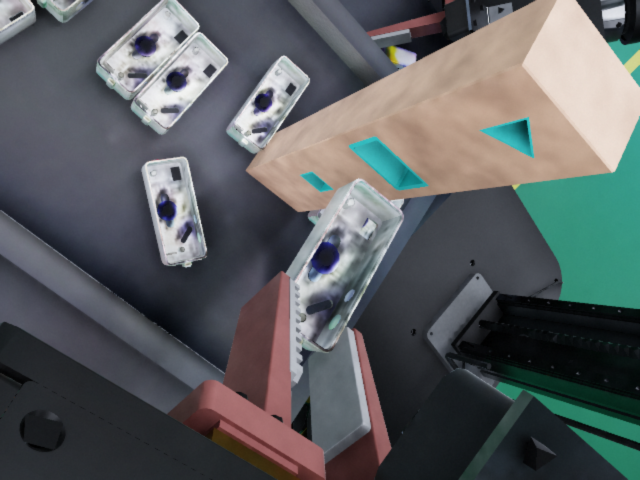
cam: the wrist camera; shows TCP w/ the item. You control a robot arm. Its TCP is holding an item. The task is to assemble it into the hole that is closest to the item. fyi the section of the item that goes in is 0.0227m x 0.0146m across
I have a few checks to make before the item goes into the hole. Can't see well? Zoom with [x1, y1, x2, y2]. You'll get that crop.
[220, 90, 580, 450]
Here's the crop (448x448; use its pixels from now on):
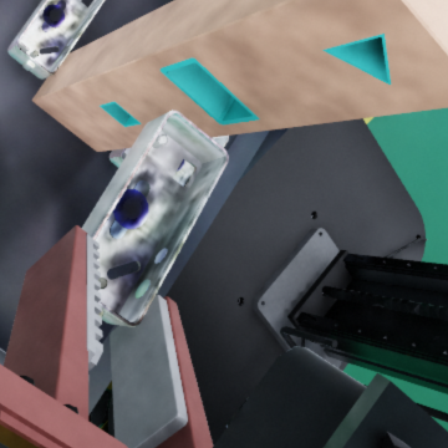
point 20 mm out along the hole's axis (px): (178, 144)
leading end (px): (191, 133)
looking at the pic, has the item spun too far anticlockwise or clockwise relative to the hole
anticlockwise
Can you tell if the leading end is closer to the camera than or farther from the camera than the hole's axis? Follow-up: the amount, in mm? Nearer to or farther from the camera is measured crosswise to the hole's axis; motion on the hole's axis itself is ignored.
14.1 mm closer
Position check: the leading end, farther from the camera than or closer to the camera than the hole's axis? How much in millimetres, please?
14.1 mm closer
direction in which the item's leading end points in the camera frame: [0.49, -0.80, 0.34]
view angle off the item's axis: 63°
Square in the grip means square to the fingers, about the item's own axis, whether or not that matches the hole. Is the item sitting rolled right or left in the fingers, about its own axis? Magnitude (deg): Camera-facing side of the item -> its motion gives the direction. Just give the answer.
7° left
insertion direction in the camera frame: [0.50, -0.82, 0.26]
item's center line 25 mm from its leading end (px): (150, 203)
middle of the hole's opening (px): (208, 93)
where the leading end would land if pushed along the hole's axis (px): (224, 78)
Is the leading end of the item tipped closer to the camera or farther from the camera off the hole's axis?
farther
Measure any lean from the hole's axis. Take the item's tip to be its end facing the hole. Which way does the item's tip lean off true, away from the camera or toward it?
Away
